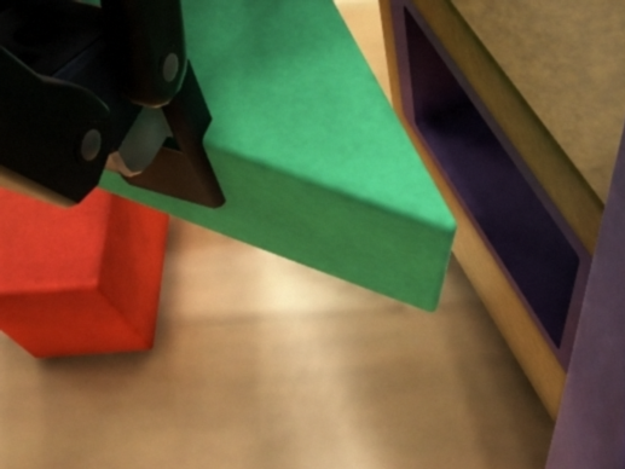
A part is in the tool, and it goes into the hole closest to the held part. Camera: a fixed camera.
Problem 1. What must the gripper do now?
Tilt the part's rear end 3.4° away from the camera, pivoting on its leading end. Turn it 9.0° counterclockwise, as seen from its rear end. Shift the part 20.5 mm down in the image and 15.8 mm away from the camera. Then slide it straight in.
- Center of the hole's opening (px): (480, 176)
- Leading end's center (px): (366, 117)
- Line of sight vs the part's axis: 76.3°
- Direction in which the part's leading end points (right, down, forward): [0.91, -0.38, 0.18]
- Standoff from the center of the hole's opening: 22.2 mm
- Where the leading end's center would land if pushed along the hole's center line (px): (466, 76)
